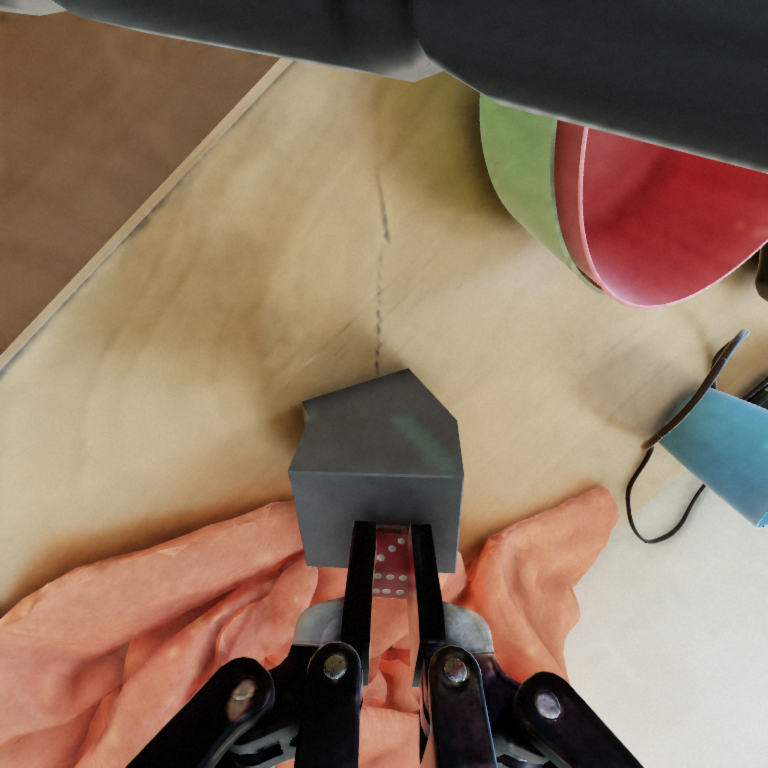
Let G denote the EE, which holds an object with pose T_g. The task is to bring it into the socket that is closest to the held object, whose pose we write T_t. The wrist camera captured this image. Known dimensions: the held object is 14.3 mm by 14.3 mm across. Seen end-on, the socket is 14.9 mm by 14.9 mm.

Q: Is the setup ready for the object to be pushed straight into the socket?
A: Not yet. Tilt the object's back end 4° left, pivoting on its leading end. Turn it 9° counterclockwise, as seen from its back end. Move the object 2.6 mm left. Then push it straight in.
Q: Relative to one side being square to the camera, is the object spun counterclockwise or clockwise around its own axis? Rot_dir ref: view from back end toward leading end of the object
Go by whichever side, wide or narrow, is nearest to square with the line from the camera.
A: Clockwise
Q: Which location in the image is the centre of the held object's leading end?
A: (388, 546)
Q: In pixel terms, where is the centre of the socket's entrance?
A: (380, 543)
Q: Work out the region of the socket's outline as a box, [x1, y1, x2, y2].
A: [357, 527, 402, 558]
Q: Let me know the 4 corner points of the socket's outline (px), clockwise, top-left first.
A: (357, 527), (402, 529), (402, 558), (360, 556)
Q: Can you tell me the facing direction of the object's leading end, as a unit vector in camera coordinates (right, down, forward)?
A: [0.00, -0.49, 0.87]
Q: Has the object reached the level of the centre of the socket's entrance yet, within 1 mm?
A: Yes
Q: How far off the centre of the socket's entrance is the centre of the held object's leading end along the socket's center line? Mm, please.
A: 0.9 mm
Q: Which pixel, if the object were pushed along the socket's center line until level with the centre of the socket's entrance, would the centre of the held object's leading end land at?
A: (388, 544)
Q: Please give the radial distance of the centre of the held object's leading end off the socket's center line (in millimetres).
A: 2.7 mm
